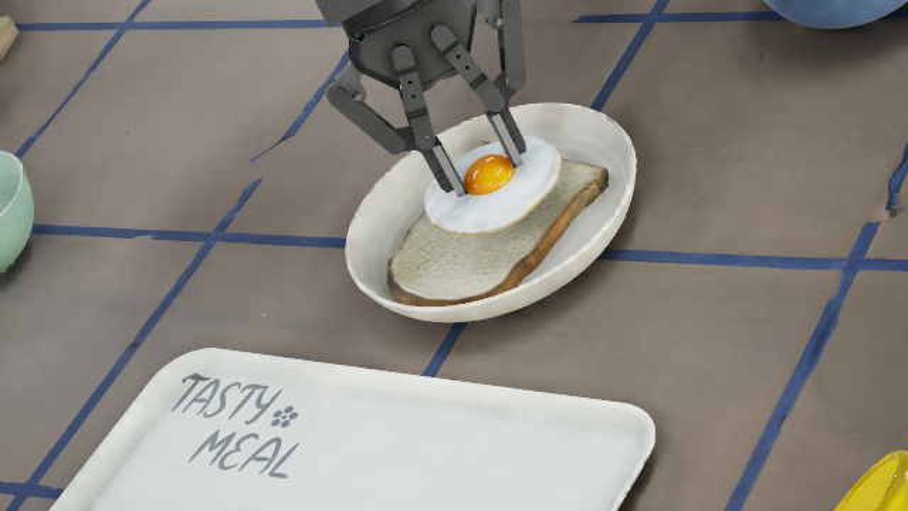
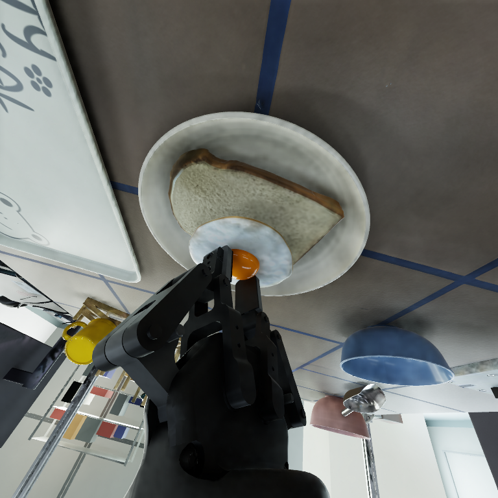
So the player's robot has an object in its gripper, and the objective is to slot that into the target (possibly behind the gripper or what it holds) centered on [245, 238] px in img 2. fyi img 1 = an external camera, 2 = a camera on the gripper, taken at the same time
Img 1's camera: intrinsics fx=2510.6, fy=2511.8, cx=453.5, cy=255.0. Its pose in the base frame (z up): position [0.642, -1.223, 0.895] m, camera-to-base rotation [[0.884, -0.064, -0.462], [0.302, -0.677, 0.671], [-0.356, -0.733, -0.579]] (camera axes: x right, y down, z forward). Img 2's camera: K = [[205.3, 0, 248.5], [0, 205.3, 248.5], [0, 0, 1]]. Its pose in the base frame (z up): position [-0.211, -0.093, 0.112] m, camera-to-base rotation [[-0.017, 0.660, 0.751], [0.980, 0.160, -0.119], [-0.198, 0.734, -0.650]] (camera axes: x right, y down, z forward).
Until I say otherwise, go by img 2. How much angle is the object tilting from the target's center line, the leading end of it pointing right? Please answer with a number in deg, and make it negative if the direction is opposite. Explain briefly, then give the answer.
Leading end at (241, 256)
10 mm back along its center line: (238, 265)
If it were straight, that would be at (238, 265)
The difference has a component of 0.0 px right
At about 1.14 px/mm, that's 0.0 / 1.14 = 0.0 mm
Its rear end leans asin(0.0 / 10) = 0° that way
Final answer: 0
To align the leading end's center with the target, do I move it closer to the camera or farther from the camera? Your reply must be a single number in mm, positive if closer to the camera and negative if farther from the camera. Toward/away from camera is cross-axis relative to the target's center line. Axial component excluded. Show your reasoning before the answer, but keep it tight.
Img 2: leading end at (241, 256), target at (245, 238)
Img 1: leading end at (495, 188), target at (488, 203)
Let g be the gap along the axis, d the offset away from img 2's camera, and s the offset to the right in img 2
s ≈ 0.8 mm
In img 2 it looks 17.0 mm out along the axis: 0.73 g + 0.68 d = 17.0
In img 1 it looks 6.8 mm out along the axis: 0.82 g - 0.4 d + 0.41 s = 6.8
Solving: g = 13.2 mm, d = 10.8 mm
Final answer: 10.8
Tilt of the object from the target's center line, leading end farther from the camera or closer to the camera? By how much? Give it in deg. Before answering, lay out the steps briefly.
Leading end at (241, 256)
10 mm back along its center line: (238, 265)
If it were straight, that would be at (238, 265)
The difference has a component of 0.2 px closer to the camera
At about 0.66 px/mm, that's 0.2 / 0.66 = 0.3 mm
Its rear end leans asin(0.3 / 10) = 2° that way, so its leading end points farther from the camera
Final answer: farther, 2 degrees
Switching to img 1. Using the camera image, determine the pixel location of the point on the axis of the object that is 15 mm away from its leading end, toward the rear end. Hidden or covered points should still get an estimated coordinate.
(486, 170)
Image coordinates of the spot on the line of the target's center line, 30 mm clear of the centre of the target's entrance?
(471, 167)
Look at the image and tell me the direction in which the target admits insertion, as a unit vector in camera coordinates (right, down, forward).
[0.36, 0.73, 0.58]
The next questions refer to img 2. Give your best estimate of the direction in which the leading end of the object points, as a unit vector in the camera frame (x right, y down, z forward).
[0.19, -0.72, 0.67]
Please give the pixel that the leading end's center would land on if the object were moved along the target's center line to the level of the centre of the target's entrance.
(244, 246)
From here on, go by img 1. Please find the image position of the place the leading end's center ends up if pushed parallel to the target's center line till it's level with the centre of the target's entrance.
(502, 203)
